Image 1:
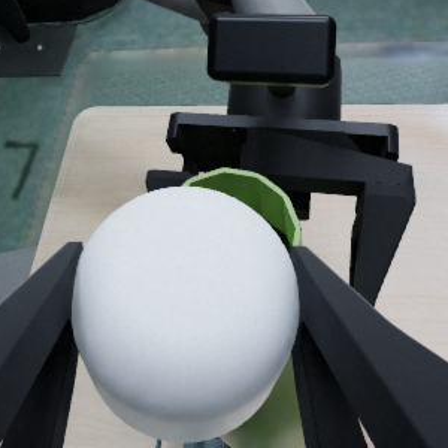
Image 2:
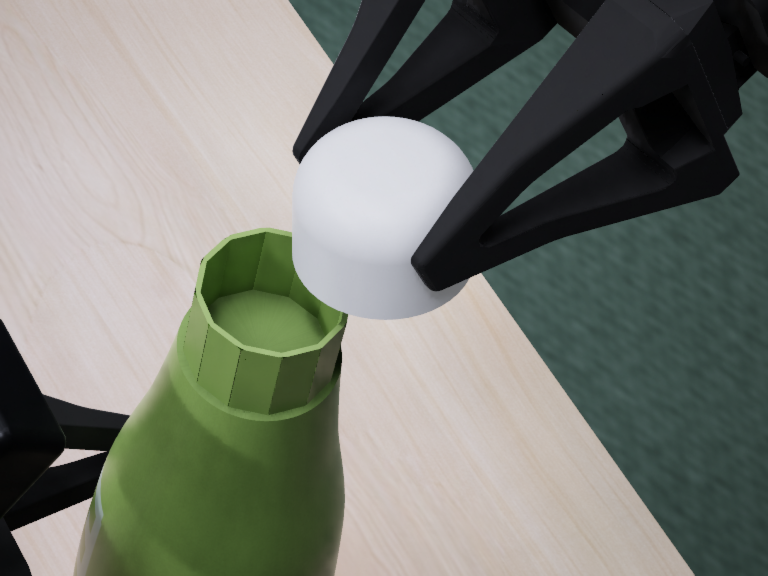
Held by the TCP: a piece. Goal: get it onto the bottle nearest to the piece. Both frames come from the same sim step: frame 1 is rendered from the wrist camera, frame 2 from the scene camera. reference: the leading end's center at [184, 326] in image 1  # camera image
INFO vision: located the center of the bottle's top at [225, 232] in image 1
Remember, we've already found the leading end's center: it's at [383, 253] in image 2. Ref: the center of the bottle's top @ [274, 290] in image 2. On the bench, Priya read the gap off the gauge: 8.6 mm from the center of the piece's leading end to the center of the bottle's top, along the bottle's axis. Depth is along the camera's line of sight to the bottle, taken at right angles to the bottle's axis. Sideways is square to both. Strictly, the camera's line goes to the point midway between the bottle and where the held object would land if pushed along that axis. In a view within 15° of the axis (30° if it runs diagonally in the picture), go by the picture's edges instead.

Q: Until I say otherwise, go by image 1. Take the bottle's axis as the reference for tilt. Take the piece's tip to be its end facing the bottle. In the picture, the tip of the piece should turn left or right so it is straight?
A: right
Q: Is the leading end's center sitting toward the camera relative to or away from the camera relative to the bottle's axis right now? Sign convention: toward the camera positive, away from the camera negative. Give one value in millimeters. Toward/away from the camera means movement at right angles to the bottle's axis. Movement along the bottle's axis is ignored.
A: 19.3
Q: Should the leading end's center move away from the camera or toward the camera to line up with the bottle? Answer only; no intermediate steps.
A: away
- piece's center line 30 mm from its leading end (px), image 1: [187, 271]
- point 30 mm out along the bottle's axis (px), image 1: [207, 174]
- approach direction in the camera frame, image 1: [0.18, 0.60, 0.78]
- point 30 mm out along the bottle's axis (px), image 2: [293, 214]
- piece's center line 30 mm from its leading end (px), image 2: [386, 161]
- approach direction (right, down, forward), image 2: [-0.18, 0.58, 0.80]
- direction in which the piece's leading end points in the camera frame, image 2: [-0.02, 0.69, 0.72]
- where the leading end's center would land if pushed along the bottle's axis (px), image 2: [377, 274]
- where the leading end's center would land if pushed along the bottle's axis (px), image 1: [190, 336]
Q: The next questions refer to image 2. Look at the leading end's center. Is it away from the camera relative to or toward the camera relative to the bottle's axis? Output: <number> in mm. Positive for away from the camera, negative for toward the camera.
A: 12.9
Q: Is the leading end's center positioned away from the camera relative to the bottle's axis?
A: yes
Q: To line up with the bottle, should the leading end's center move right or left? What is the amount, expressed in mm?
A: left, 22.6 mm
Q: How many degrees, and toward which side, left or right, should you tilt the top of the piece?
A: 10.4 degrees, right
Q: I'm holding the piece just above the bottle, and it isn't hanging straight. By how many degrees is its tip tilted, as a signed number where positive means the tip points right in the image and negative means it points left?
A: 10.4°
